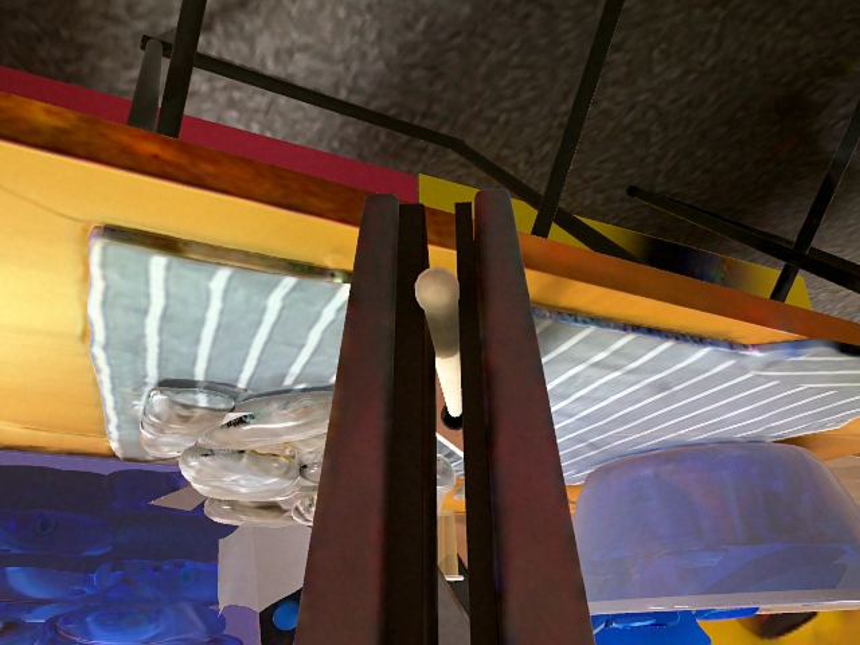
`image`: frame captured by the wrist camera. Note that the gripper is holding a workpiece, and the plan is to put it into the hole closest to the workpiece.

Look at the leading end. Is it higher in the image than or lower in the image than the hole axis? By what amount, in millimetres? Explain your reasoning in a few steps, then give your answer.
Leading end at [455, 410], hole at [455, 415]
Gap along the axis ≈ 2.6 mm
Pushed straight in, it lands at [455, 410]
Its miss has a component of 4.5 px toward the top of the picture
Scale that way ≈ 2.91 px/mm
Offset = 4.5 / 2.91 = 1.5 mm
Answer: Higher, 1.5 mm

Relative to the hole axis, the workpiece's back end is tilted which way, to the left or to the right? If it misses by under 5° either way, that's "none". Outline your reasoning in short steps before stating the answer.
Leading end at [455, 410]
50 mm back along its center line: [453, 396]
If it were straight, that would be at [457, 394]
The difference has a component of 4.8 px to the left
At about 3.69 px/mm, that's 4.8 / 3.69 = 1.3 mm
Its back end leans asin(1.3 / 50) = 1° that way, so its leading end points to the right
Answer: none

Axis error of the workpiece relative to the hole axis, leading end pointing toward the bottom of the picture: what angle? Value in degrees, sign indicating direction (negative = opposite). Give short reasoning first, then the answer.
Leading end at [455, 410]
50 mm back along its center line: [453, 396]
If it were straight, that would be at [457, 394]
The difference has a component of 2.1 px toward the bottom of the picture
At about 3.69 px/mm, that's 2.1 / 3.69 = 0.6 mm
Its back end leans asin(0.6 / 50) = 1° that way, so its leading end points toward the top of the picture
Answer: -1

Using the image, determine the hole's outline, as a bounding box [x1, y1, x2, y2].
[442, 402, 468, 428]

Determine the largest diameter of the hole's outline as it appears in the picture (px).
26 px

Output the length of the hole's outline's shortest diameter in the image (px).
25 px

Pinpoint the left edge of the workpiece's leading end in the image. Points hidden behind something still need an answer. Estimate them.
[448, 410]

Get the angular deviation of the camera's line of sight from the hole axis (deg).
5°

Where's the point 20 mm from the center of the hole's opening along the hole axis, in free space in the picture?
[456, 410]
